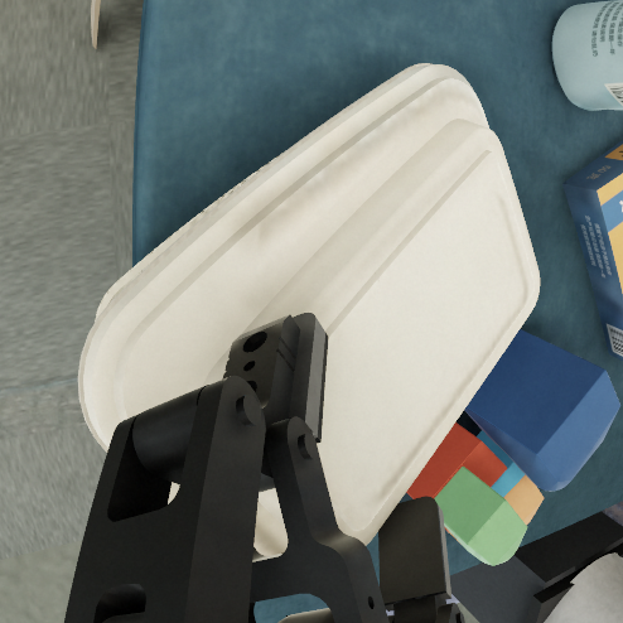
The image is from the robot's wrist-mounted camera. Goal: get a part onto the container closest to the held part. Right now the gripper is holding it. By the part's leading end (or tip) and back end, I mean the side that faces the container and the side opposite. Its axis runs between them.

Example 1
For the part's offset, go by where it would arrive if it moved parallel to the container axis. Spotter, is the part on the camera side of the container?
Yes
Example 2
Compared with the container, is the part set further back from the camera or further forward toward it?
Further forward
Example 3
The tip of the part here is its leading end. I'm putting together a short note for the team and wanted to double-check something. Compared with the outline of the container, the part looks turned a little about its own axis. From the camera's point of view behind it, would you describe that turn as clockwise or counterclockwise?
Clockwise
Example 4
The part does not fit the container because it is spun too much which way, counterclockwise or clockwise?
clockwise
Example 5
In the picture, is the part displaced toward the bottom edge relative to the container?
Yes
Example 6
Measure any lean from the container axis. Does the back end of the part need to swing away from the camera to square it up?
No
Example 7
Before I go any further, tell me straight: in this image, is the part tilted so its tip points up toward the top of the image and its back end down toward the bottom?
No
